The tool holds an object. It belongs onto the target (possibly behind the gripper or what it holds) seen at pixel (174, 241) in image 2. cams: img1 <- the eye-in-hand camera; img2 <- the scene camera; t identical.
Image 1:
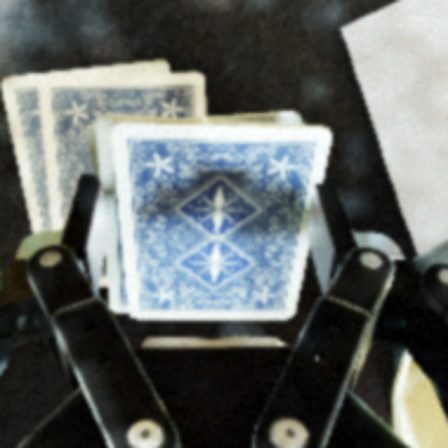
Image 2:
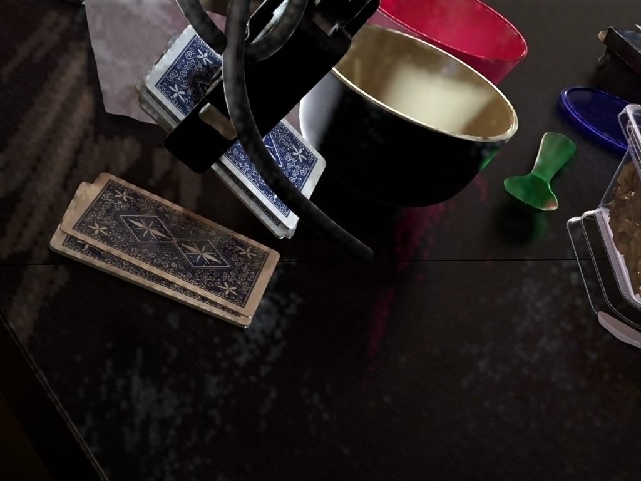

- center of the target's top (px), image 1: (128, 185)
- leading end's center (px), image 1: (203, 227)
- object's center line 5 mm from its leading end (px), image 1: (203, 237)
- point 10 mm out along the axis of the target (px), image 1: (129, 192)
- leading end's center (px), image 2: (230, 134)
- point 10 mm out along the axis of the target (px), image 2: (182, 222)
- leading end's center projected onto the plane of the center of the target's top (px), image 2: (193, 220)
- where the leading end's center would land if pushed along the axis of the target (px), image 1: (187, 187)
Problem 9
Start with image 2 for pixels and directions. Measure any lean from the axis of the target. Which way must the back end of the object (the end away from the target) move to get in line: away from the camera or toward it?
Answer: Away from the camera
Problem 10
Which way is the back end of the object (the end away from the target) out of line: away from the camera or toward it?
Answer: Toward it
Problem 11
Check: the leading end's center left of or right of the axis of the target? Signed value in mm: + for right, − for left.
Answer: 4.0
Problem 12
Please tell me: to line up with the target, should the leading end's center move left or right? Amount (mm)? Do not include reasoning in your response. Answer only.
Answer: 4.0 mm left
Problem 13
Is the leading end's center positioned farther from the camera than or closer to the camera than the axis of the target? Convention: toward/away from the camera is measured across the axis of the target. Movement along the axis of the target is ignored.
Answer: farther
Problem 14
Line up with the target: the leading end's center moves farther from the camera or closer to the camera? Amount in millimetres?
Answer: 23.8 mm closer
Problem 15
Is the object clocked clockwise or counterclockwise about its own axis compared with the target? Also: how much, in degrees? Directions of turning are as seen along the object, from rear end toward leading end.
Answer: 1.3° counterclockwise
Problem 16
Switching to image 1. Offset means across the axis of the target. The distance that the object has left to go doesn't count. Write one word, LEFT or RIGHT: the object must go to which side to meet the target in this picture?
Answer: LEFT
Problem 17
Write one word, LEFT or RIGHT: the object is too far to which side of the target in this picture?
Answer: RIGHT
